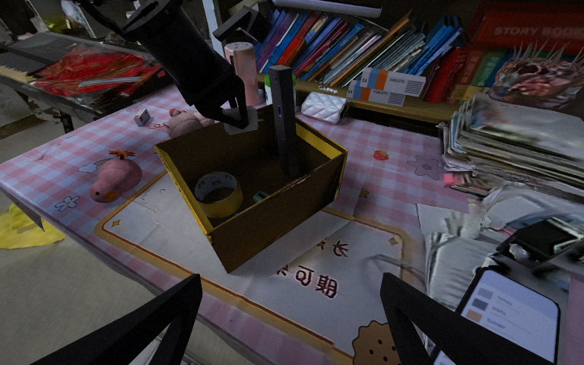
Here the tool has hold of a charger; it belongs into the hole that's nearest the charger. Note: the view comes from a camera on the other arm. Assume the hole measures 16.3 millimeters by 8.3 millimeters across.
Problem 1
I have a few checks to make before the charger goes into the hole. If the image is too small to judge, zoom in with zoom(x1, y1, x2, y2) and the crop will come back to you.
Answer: zoom(220, 50, 320, 150)
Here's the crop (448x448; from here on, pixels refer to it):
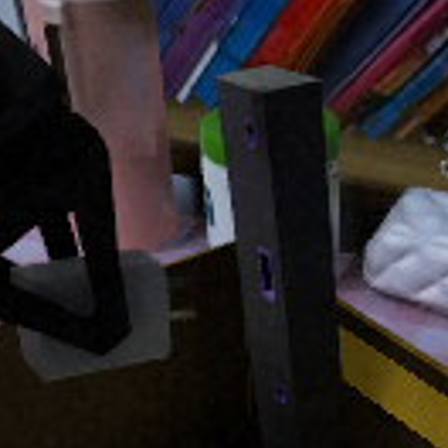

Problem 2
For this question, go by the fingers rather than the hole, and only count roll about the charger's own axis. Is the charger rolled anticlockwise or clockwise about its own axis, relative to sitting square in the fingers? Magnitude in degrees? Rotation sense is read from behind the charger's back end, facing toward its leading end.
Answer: Unclear from this view: probably between 9.0° clockwise and 31.0° anticlockwise. I'd look again from closer, or from another side.

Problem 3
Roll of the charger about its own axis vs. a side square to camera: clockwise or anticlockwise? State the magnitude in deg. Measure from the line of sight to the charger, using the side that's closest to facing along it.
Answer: Unclear from this view: somewhere between 27.0° clockwise and 14.0° anticlockwise. I'd look again from closer, or from another side.

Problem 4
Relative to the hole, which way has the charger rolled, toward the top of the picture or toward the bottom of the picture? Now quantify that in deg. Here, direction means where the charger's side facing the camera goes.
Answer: Can't tell exactly from this view: somewhere between 30.0° up and 11.0° down. I'd look again from closer, or from another side.

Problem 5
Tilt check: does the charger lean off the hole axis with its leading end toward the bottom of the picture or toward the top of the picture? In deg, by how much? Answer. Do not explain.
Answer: down, 5.6°

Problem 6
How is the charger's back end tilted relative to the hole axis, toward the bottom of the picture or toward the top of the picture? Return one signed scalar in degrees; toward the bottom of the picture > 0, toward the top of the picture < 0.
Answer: -5.6

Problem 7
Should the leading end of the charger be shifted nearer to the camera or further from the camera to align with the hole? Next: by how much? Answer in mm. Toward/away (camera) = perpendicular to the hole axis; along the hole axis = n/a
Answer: Hard to tell from this view: probably between 9.0 mm nearer and 5.0 mm further. A closer look or another angle would help.

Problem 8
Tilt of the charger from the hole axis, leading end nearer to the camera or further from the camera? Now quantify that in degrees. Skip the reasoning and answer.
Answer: further, 4.8°

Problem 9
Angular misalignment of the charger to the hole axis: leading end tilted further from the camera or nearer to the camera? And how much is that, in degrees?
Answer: further, 4.8°
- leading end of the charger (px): (193, 296)
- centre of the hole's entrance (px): (266, 274)
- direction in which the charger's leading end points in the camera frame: [0.84, -0.29, 0.46]
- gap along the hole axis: 29.4 mm
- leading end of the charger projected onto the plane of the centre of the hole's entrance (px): (261, 276)
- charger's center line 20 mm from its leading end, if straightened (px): (144, 310)
